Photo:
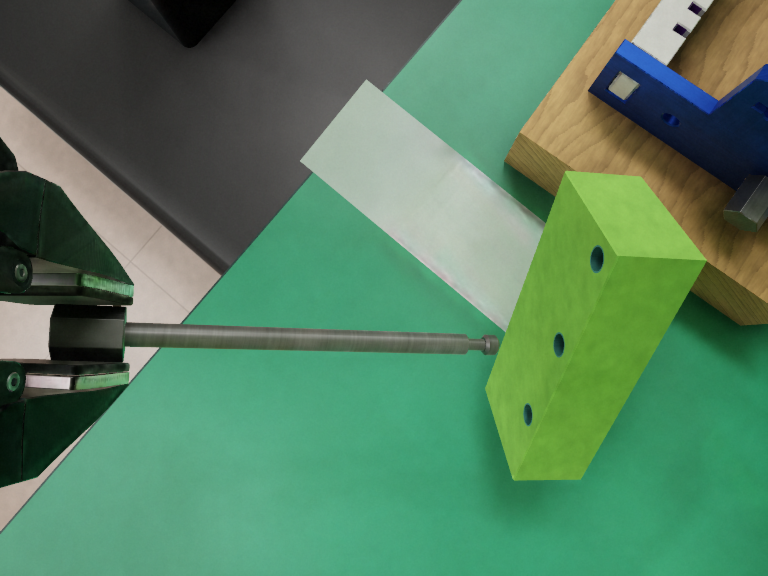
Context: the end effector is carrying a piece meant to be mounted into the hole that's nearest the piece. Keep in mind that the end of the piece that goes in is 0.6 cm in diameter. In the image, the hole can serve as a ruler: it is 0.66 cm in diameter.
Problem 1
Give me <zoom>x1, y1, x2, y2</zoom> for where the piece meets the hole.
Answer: <zoom>370, 180, 630, 440</zoom>
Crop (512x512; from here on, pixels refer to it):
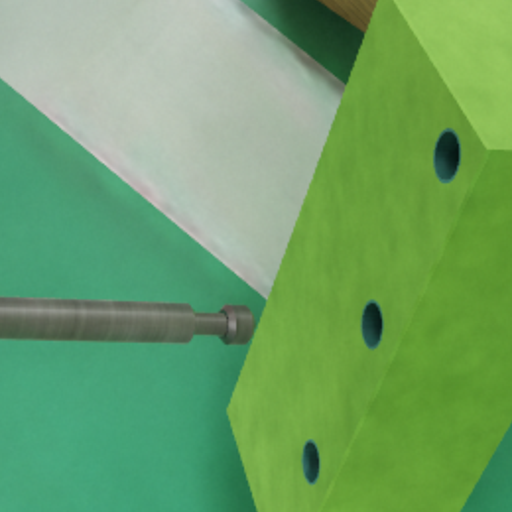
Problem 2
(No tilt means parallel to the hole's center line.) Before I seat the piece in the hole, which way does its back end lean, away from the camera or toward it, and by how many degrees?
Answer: Toward the camera, by 8 degrees.
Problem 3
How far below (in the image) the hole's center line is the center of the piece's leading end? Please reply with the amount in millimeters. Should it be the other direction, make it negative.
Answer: 1
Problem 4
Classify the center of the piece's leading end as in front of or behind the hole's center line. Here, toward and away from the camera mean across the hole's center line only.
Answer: behind
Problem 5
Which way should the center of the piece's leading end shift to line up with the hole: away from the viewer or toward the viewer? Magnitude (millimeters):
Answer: toward, 2 mm
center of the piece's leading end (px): (248, 325)
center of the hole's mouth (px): (372, 324)
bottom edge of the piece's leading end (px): (247, 345)
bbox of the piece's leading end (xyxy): [238, 305, 257, 345]
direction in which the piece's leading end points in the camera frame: [0.95, 0.05, 0.32]
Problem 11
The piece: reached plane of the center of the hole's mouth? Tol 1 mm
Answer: no
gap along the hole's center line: 19 mm
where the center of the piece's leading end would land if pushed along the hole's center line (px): (367, 328)
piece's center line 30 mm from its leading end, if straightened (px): (50, 320)
